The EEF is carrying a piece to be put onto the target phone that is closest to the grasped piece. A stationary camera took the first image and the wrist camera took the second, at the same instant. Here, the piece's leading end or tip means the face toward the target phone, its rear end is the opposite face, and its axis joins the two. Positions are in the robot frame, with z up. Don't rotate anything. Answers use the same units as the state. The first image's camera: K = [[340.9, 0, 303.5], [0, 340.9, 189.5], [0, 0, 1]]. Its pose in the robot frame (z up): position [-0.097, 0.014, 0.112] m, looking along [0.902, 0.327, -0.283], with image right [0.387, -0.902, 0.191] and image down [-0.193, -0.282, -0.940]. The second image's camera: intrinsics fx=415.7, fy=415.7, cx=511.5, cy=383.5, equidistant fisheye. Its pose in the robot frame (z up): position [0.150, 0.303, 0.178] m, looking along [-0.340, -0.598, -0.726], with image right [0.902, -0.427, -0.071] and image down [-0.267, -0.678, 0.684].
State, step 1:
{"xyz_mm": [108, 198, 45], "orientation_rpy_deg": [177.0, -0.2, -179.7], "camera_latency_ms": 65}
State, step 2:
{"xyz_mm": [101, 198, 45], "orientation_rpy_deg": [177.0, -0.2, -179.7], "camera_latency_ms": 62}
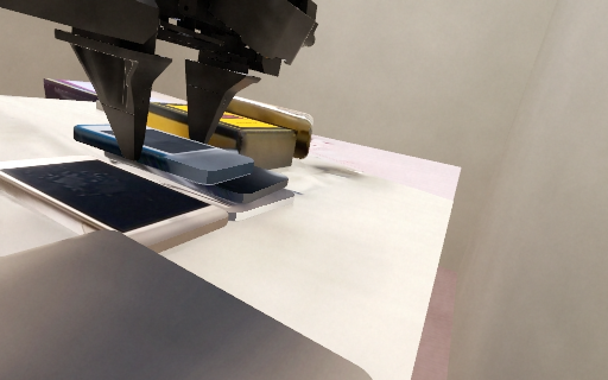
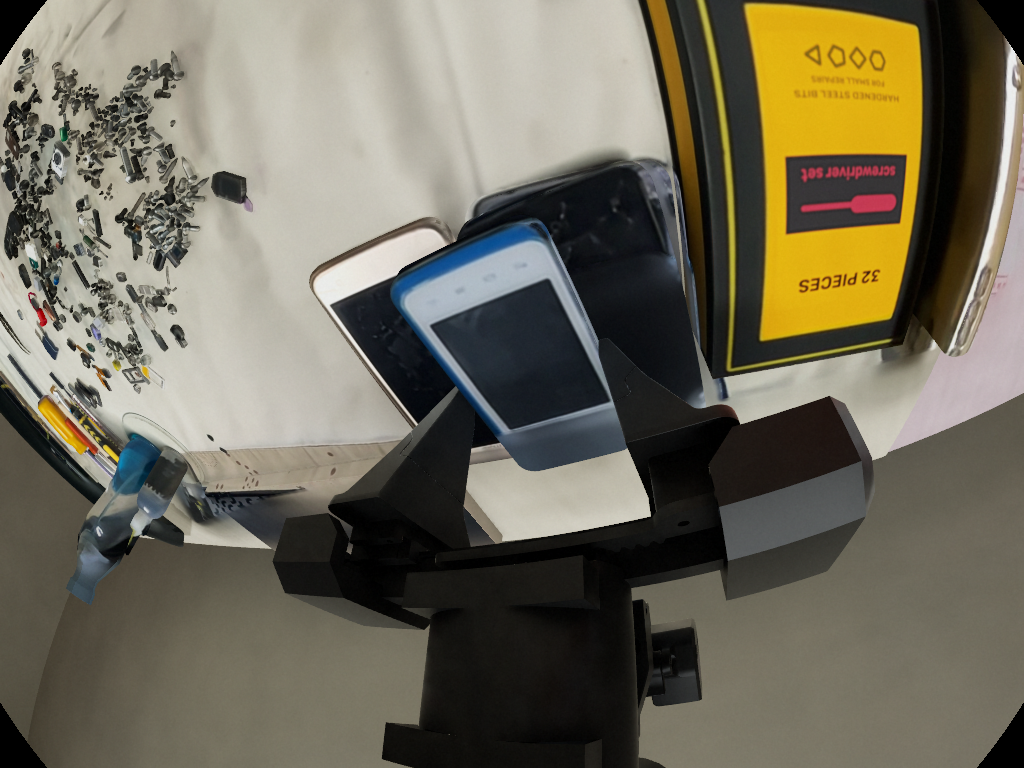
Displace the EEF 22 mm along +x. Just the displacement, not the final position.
[22, 0, 0]
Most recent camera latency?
62 ms
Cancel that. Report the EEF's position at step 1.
[108, 198, 45]
